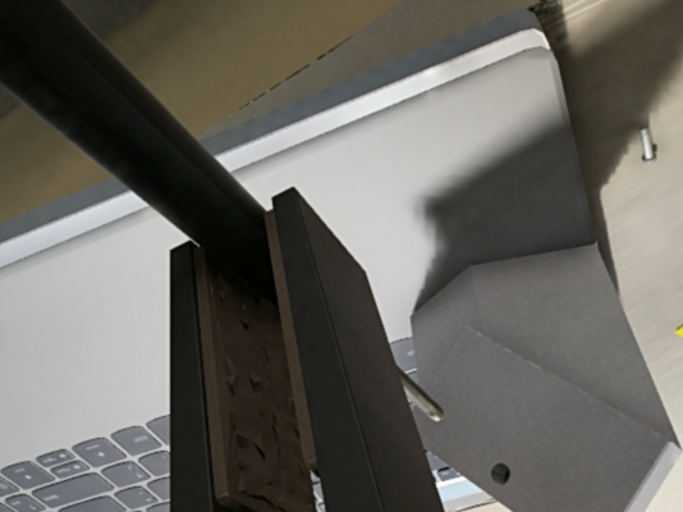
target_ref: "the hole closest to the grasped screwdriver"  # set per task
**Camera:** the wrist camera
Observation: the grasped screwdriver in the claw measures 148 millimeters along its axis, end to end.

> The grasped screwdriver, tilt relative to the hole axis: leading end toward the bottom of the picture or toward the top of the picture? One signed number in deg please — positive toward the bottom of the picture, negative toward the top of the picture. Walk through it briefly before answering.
Leading end at [442, 418]
50 mm back along its center line: [361, 344]
If it were straight, that would be at [338, 374]
The difference has a component of 36.4 px toward the top of the picture
At about 4.67 px/mm, that's 36.4 / 4.67 = 7.8 mm
Its back end leans asin(7.8 / 50) = 9° that way, so its leading end points toward the bottom of the picture
=> 9

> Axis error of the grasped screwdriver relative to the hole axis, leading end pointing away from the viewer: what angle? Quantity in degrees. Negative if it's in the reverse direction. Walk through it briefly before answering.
Leading end at [442, 418]
50 mm back along its center line: [361, 344]
If it were straight, that would be at [338, 374]
The difference has a component of 9.4 px toward the viewer
At about 3.71 px/mm, that's 9.4 / 3.71 = 2.5 mm
Its back end leans asin(2.5 / 50) = 3° that way, so its leading end points away from the viewer
=> 3

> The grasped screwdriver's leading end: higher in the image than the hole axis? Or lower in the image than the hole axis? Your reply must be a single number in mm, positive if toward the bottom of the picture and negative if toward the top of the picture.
-8.7

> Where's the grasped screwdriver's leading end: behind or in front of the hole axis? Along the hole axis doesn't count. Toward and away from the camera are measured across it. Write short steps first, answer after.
Leading end at [442, 418], hole at [500, 474]
Gap along the axis ≈ 21.1 mm
Pushed straight in, it lands at [474, 432]
Its miss has a component of 38.5 px away from the viewer
Scale that way ≈ 3.15 px/mm
Offset = 38.5 / 3.15 = 12.2 mm
=> behind
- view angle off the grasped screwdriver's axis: 28°
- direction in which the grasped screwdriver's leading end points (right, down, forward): [0.39, 0.38, 0.84]
